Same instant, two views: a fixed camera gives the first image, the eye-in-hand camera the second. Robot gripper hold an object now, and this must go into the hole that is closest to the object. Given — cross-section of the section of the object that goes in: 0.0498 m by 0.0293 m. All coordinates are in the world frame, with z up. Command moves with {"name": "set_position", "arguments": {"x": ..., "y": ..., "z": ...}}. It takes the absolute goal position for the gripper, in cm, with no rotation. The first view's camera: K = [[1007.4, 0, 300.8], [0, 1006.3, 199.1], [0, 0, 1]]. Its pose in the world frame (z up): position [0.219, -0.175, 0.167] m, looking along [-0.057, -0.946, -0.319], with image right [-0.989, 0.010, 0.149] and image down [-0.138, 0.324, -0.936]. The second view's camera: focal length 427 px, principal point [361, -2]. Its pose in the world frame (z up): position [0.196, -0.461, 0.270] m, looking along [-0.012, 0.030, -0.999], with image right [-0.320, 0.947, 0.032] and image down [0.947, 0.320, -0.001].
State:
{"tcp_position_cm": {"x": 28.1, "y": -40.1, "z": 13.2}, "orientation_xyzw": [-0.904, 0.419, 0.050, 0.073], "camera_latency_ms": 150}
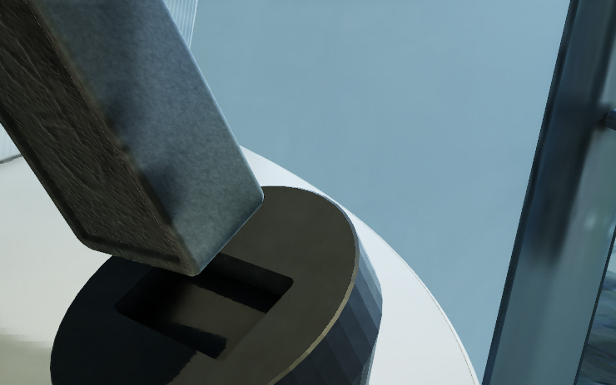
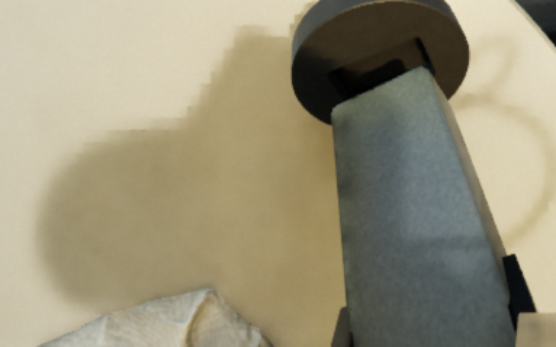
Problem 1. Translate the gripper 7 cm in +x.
{"name": "set_position", "arguments": {"x": 35.1, "y": -40.1, "z": 13.2}}
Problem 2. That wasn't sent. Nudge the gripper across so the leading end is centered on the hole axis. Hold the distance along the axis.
{"name": "set_position", "arguments": {"x": 28.4, "y": -40.0, "z": 13.0}}
